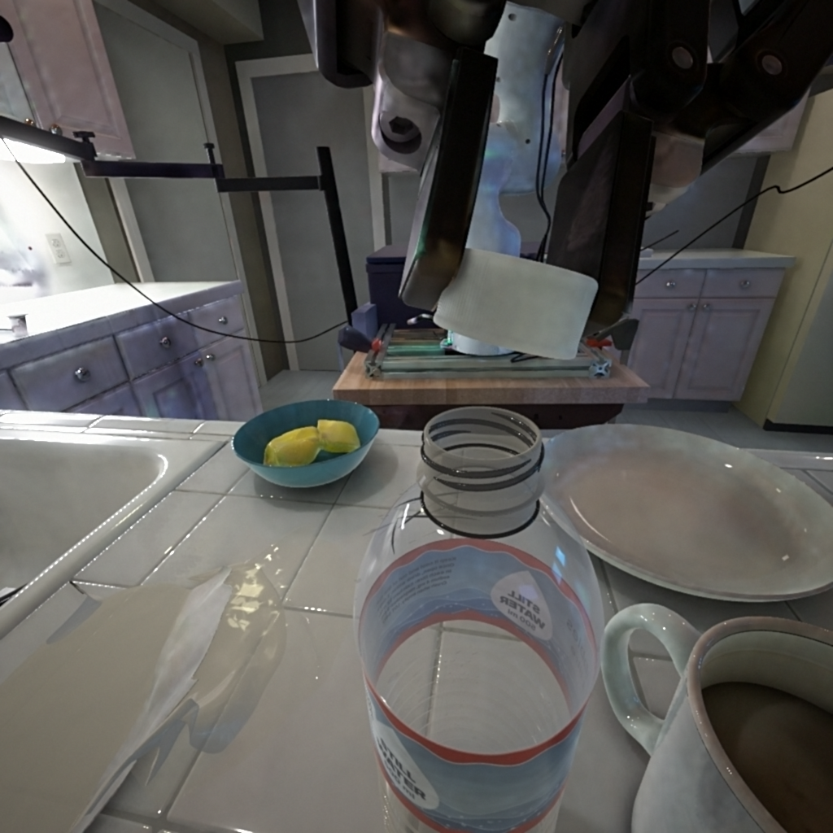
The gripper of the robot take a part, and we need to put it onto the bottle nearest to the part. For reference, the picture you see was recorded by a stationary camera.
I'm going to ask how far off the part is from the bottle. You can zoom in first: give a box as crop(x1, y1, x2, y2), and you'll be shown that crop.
crop(350, 190, 690, 530)
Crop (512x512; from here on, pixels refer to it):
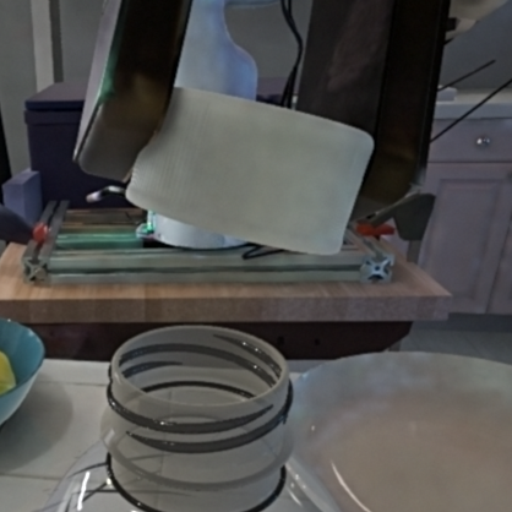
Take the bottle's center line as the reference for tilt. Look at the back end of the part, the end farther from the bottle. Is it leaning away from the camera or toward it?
Away
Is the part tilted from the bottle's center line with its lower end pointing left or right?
Left
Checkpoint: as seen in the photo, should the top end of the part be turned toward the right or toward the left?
left
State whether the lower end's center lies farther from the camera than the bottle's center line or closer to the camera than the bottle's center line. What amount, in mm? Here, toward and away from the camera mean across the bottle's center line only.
1.1 mm closer
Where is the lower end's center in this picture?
(229, 222)
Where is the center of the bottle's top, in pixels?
(198, 360)
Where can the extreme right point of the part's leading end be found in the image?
(337, 249)
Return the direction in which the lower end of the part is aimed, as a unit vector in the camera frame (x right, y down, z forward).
[-0.22, 0.91, 0.34]
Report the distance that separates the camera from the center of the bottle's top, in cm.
8.5 cm
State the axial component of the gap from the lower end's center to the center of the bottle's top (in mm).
19.6
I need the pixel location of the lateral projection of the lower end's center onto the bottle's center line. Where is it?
(205, 219)
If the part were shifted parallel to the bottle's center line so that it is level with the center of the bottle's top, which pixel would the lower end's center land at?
(220, 365)
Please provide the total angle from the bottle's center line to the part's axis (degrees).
15.7
